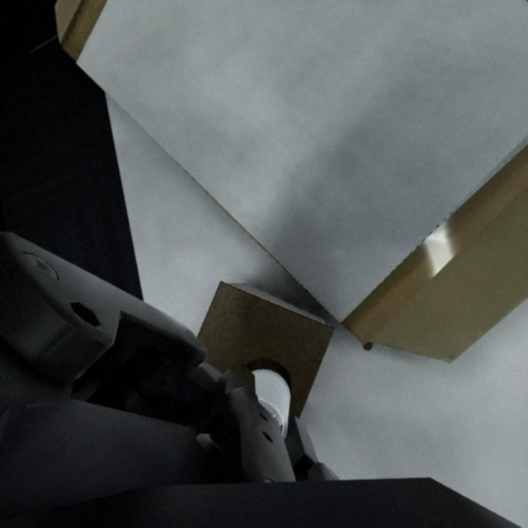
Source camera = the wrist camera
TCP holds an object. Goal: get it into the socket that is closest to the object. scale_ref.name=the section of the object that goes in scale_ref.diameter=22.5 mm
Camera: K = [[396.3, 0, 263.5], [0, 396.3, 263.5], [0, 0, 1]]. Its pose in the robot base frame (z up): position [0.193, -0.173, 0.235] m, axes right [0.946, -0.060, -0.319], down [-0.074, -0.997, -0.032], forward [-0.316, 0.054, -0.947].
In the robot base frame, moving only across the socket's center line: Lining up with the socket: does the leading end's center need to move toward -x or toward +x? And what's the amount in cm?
-x, 0.01 cm

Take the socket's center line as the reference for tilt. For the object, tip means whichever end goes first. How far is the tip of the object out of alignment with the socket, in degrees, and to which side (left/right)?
7 degrees, right

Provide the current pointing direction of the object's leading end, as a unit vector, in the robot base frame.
[-0.19, 0.10, -0.98]

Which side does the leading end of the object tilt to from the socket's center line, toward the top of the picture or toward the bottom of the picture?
up

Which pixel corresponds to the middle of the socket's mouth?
(263, 387)

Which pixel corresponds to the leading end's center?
(264, 394)

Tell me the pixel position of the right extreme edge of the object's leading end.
(290, 395)

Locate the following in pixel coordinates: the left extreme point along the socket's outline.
(235, 387)

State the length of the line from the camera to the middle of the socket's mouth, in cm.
18.9 cm

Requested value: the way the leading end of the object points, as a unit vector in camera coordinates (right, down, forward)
[0.12, -0.05, 0.99]

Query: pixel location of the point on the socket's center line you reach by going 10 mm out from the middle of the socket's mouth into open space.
(263, 392)

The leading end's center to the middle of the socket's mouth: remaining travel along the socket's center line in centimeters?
Hard to tell from nearly end-on: about 0.40 to 2.40 cm. A side view would settle it.

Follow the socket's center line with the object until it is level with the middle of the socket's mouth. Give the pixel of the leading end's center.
(263, 386)

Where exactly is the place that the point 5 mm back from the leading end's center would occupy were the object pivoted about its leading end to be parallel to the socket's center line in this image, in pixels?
(264, 397)
